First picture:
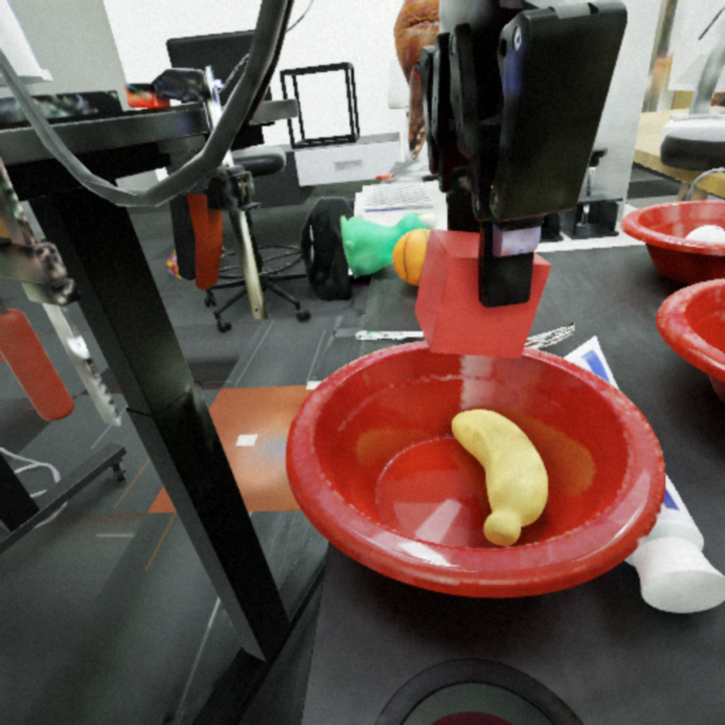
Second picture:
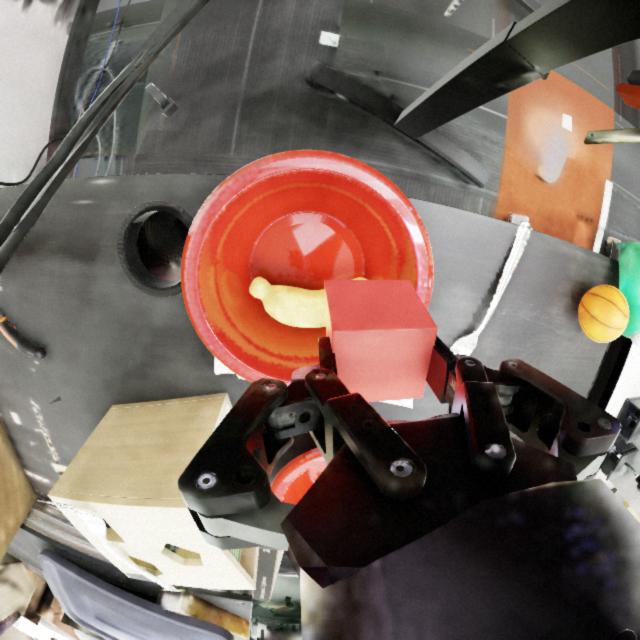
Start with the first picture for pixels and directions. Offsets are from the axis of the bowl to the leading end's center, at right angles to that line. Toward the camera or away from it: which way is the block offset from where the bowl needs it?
Away
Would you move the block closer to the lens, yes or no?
Yes
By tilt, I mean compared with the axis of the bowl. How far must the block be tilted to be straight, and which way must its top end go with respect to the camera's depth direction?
4 degrees, top end toward the camera
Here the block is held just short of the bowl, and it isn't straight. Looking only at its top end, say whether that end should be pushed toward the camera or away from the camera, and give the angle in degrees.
Toward the camera, 4°
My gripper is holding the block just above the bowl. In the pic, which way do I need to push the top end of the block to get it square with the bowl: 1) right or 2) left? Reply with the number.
2
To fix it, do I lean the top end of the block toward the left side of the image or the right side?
Left side
